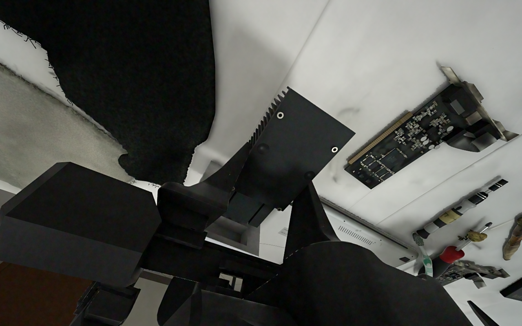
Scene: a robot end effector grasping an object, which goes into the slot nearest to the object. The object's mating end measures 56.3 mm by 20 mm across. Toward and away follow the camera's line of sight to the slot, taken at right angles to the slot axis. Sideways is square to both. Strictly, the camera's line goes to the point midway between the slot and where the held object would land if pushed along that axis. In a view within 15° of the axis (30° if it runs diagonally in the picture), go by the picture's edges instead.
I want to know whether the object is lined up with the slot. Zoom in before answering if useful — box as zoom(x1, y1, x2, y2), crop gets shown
zoom(170, 20, 410, 260)
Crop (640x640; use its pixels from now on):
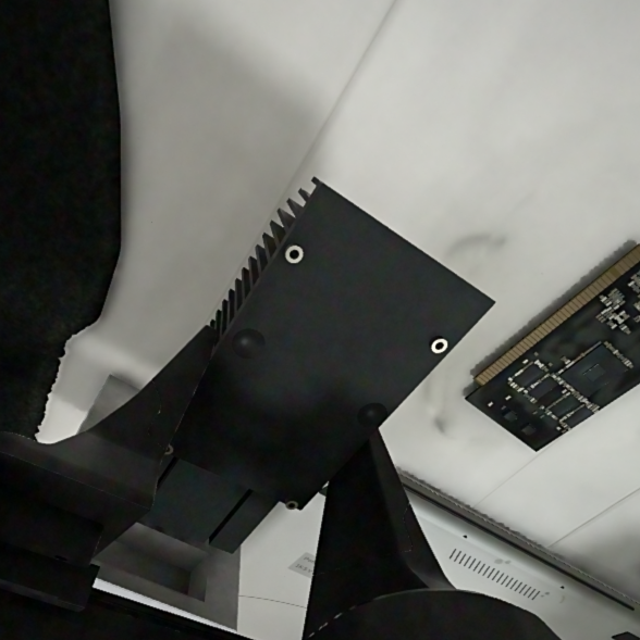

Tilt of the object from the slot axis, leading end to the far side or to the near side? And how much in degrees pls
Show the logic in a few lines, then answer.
If it were straight, the object would be seen about 43° from end-on
It's seen about 46° from end-on
Its back end leans 46 - 43 = 3° to the far side, so its leading end points to the near side
So: 3 degrees to the near side

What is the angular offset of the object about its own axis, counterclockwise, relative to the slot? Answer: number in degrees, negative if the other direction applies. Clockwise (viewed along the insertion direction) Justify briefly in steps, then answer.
Across its leading end, its midline runs from (114,488) to (232,535)
Matched to the slot, that would run from (114,487) to (232,536)
So it's rolled about 1° counterclockwise
So: 1

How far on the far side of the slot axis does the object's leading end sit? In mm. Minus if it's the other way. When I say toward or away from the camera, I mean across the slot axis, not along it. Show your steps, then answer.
Leading end at (175,512), slot at (145,551)
Gap along the axis ≈ 10.9 mm
Pushed straight in, it lands at (164,526)
Its miss has a component of 31.1 px to the far side
Scale that way ≈ 1.95 px/mm
Offset = 31.1 / 1.95 = 15.9 mm
So: 15.9

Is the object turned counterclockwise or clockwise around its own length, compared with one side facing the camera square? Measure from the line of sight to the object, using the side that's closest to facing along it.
Counterclockwise

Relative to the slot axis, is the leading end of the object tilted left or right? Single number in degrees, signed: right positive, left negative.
3

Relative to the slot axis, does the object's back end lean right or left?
Left

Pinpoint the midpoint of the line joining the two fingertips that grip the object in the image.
(278,375)

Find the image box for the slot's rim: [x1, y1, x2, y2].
[66, 501, 210, 602]

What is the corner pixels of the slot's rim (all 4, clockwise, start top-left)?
(87,501), (210,553), (204,602), (66,548)

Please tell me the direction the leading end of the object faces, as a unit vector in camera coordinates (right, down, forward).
[-0.51, 0.74, 0.44]

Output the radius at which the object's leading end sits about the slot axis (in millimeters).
15.9
